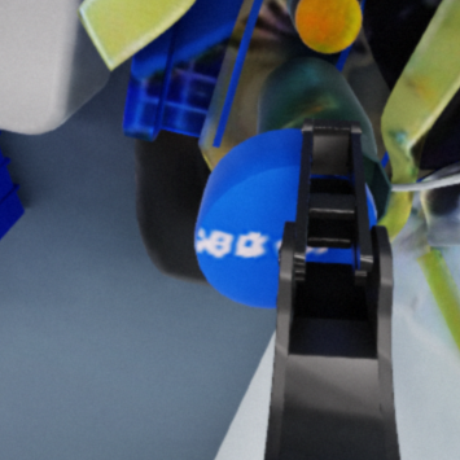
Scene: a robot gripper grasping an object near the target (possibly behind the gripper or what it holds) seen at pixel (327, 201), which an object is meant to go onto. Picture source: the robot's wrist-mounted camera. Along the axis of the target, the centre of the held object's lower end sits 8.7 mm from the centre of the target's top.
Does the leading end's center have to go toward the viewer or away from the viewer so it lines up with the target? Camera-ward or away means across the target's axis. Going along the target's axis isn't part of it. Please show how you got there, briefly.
Leading end at (285, 199), target at (327, 201)
Gap along the axis ≈ 8.7 mm
Pushed straight on, it lands at (284, 188)
Its miss has a component of 21.4 px toward the viewer
Scale that way ≈ 1.62 px/mm
Offset = 21.4 / 1.62 = 13.2 mm
So: away

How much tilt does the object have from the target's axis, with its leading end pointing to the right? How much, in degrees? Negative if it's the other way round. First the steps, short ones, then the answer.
Leading end at (285, 199)
10 mm back along its center line: (288, 214)
If it were straight, that would be at (287, 214)
The difference has a component of 1.2 px to the right
At about 2.31 px/mm, that's 1.2 / 2.31 = 0.5 mm
Its rear end leans asin(0.5 / 10) = 3° that way, so its leading end points to the left
So: -3

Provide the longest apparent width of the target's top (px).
131

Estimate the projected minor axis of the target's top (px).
103

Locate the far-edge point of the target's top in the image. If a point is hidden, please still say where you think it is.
(334, 249)

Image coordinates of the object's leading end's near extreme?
(271, 130)
